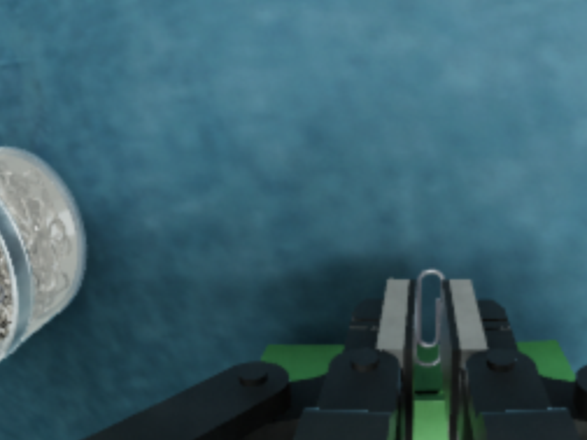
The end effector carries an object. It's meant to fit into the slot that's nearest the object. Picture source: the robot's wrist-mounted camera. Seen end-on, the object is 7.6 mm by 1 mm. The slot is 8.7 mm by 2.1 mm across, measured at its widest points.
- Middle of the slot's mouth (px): (431, 392)
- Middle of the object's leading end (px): (427, 366)
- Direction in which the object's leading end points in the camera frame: [-0.02, 0.91, 0.41]
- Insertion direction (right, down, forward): [0.00, 0.97, 0.23]
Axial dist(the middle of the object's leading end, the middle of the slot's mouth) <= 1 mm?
No
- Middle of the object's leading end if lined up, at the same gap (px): (431, 375)
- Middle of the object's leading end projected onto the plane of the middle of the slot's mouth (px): (427, 382)
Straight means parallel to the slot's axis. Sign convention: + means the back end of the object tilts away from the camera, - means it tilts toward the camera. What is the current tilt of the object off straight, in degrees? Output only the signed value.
-11
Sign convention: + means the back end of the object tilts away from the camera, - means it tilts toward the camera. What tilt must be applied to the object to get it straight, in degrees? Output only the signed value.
+11
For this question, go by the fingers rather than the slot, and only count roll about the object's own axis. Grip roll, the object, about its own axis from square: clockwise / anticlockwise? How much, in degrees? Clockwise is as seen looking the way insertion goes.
Hard to tell from this view: probably between 8° clockwise and 29° anticlockwise. I'd look again from closer, or from another side.
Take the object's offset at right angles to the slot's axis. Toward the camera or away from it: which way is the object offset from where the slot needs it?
Away
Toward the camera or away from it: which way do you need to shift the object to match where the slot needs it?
Toward
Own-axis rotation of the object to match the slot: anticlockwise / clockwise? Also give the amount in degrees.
Can't tell exactly from this view: probably between 7° clockwise and 30° anticlockwise. I'd look again from closer, or from another side.
